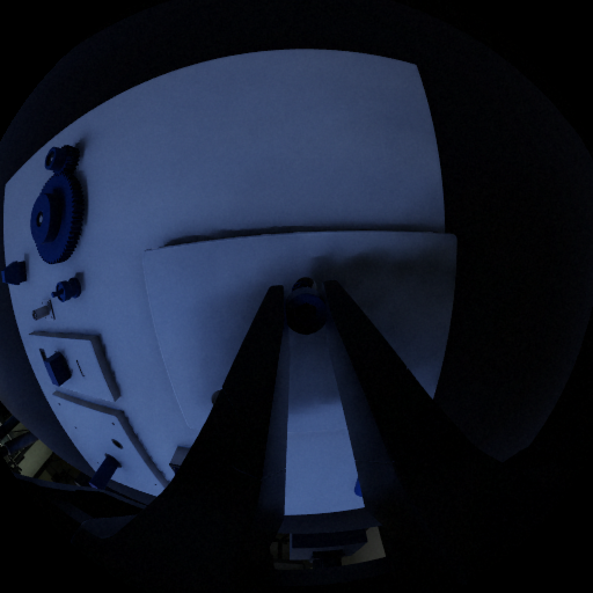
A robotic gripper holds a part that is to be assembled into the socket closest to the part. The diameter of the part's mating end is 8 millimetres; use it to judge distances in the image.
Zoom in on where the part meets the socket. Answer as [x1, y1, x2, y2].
[260, 240, 380, 360]
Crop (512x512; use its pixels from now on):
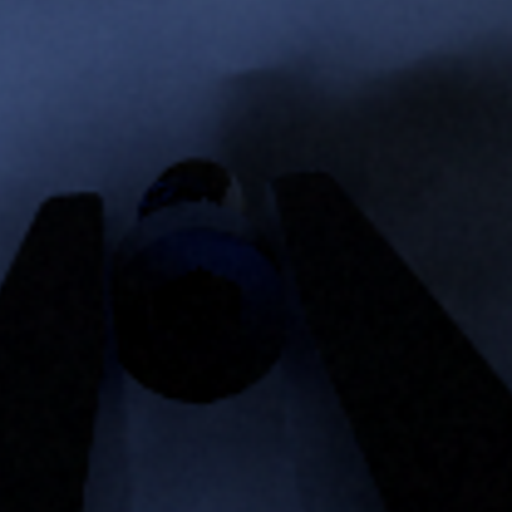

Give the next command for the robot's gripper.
Shift the part 2 mm right. Then guide it straight in.

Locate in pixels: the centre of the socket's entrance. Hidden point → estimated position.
(196, 205)

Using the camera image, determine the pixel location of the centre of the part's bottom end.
(180, 213)

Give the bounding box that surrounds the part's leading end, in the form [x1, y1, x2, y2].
[137, 171, 223, 254]

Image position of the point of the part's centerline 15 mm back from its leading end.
(189, 261)

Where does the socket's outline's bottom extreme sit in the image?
(196, 251)

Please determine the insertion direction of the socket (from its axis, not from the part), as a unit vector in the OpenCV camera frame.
[-0.02, -0.25, 0.97]

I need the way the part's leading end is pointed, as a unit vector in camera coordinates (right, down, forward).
[-0.02, -0.28, 0.96]

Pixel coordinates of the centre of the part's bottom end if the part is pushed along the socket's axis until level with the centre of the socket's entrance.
(179, 208)
